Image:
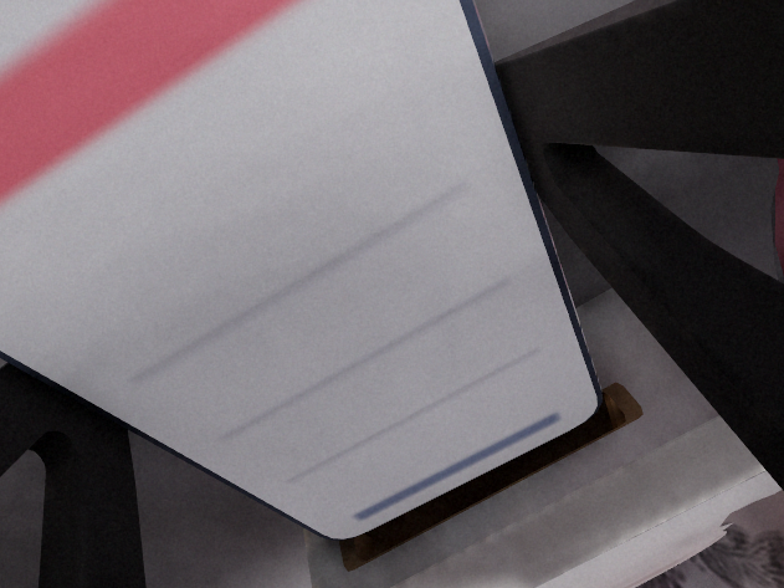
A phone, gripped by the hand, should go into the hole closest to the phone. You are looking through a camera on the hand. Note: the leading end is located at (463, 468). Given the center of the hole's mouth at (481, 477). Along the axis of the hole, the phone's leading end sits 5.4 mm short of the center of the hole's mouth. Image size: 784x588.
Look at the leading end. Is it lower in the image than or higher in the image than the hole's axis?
higher
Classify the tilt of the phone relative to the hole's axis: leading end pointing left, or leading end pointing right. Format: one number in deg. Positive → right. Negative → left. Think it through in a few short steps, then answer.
Leading end at (463, 468)
50 mm back along its center line: (368, 361)
If it were straight, that would be at (371, 366)
The difference has a component of 3.5 px left
At about 5.08 px/mm, that's 3.5 / 5.08 = 0.7 mm
Its back end leans asin(0.7 / 50) = 1° that way, so its leading end points right
Answer: 1
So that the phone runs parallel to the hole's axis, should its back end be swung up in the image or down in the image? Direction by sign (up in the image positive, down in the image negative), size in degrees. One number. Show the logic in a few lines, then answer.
Leading end at (463, 468)
50 mm back along its center line: (368, 361)
If it were straight, that would be at (371, 366)
The difference has a component of 5.6 px up in the image
At about 4.58 px/mm, that's 5.6 / 4.58 = 1.2 mm
Its back end leans asin(1.2 / 50) = 1° that way, so its leading end points down in the image
Answer: -1
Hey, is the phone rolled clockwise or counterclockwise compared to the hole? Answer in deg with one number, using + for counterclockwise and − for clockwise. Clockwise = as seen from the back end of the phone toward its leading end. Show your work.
Across its leading end, its midline runs from (347, 527) to (587, 405)
Matched to the hole, that would run from (348, 531) to (585, 402)
So it's rolled about 2° clockwise
Answer: -2
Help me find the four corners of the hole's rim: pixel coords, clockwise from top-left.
(351, 528), (605, 390), (629, 420), (359, 564)
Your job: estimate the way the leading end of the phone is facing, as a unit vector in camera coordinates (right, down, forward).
[0.45, 0.62, 0.64]
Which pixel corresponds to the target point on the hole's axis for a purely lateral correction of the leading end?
(475, 469)
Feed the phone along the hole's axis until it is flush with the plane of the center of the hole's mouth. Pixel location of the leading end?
(470, 476)
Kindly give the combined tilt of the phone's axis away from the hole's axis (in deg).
2°
